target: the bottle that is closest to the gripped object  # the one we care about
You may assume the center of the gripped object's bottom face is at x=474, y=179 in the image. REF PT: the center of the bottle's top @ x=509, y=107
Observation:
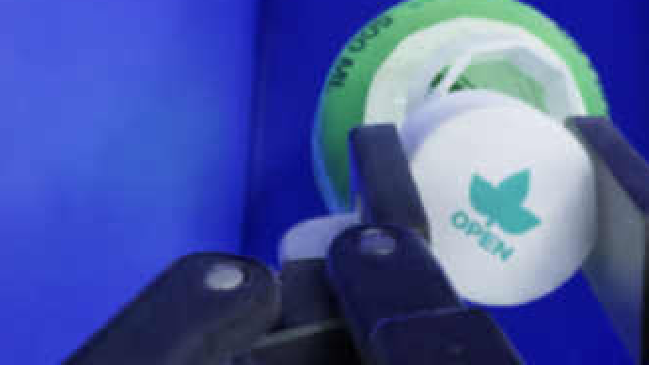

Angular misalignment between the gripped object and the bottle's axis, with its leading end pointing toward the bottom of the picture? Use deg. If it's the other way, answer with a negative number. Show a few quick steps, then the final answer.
Leading end at x=474, y=179
20 mm back along its center line: x=500, y=204
If it were straight, that would be at x=495, y=175
The difference has a component of 29.0 px toward the bottom of the picture
At about 6.96 px/mm, that's 29.0 / 6.96 = 4.2 mm
Its tail end leans asin(4.2 / 20) = 12° that way, so its leading end points toward the top of the picture
=> -12
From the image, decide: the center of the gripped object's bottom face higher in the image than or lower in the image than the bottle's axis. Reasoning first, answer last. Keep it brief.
Leading end at x=474, y=179, bottle at x=509, y=107
Gap along the axis ≈ 5.3 mm
Pushed straight on, it lands at x=469, y=179
Its miss has a component of 72.5 px toward the bottom of the picture
Scale that way ≈ 5.89 px/mm
Offset = 72.5 / 5.89 = 12.3 mm
=> Lower
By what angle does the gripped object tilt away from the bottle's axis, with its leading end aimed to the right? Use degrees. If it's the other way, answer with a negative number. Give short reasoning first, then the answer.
Leading end at x=474, y=179
20 mm back along its center line: x=500, y=204
If it were straight, that would be at x=495, y=175
The difference has a component of 4.2 px to the right
At about 6.89 px/mm, that's 4.2 / 6.89 = 0.6 mm
Its tail end leans asin(0.6 / 20) = 2° that way, so its leading end points to the left
=> -2
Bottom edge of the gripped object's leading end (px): x=473, y=269
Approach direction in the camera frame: [0.04, 0.19, 0.98]
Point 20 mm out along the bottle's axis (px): x=534, y=95
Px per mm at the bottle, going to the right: 5.9
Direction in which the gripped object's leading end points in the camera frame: [0.01, -0.02, 1.00]
